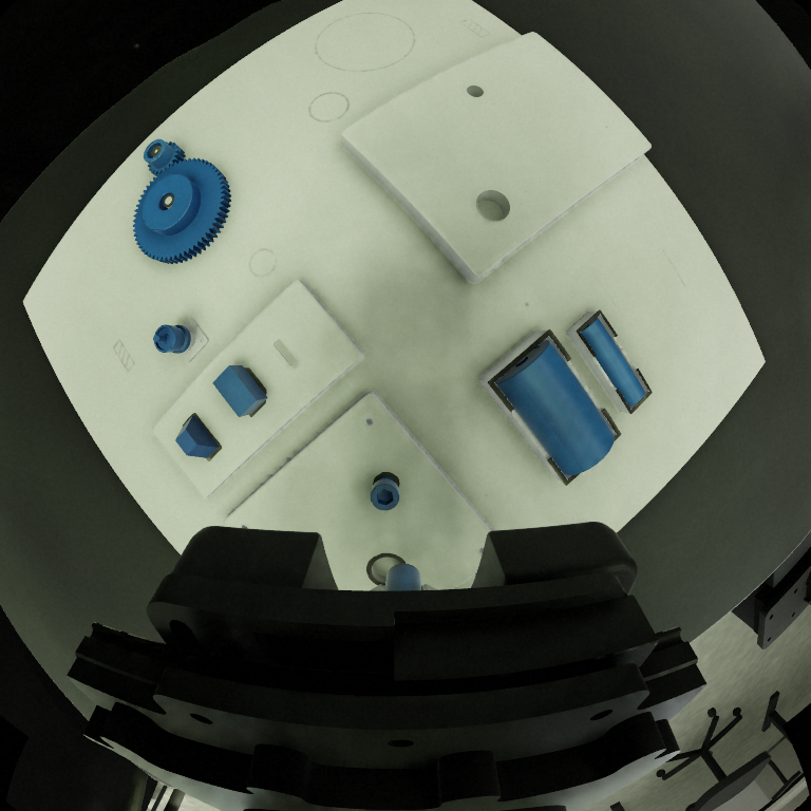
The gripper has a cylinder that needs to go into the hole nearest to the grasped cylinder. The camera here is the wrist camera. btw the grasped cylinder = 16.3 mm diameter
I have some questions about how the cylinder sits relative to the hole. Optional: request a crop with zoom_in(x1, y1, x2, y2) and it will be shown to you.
zoom_in(350, 490, 470, 610)
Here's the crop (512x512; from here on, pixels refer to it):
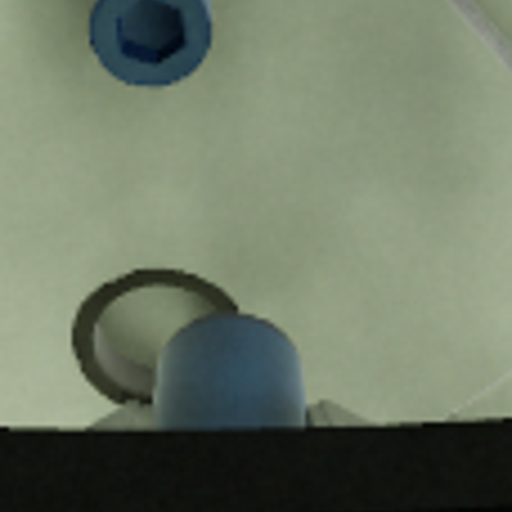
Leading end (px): (229, 374)
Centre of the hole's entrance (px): (161, 343)
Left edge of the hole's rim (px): (92, 341)
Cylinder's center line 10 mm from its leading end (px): (230, 415)
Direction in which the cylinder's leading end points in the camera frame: [-0.01, -0.02, 1.00]
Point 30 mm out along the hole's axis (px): (153, 480)
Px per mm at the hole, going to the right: 8.0
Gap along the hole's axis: 20.7 mm
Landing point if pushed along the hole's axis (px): (228, 287)
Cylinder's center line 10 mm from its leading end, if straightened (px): (230, 423)
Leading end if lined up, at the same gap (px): (156, 434)
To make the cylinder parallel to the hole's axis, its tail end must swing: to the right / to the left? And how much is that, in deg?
0°
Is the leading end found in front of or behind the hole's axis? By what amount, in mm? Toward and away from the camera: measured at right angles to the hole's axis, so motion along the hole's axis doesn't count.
In front, 8.6 mm
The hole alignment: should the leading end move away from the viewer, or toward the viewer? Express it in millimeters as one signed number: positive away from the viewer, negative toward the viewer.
8.6
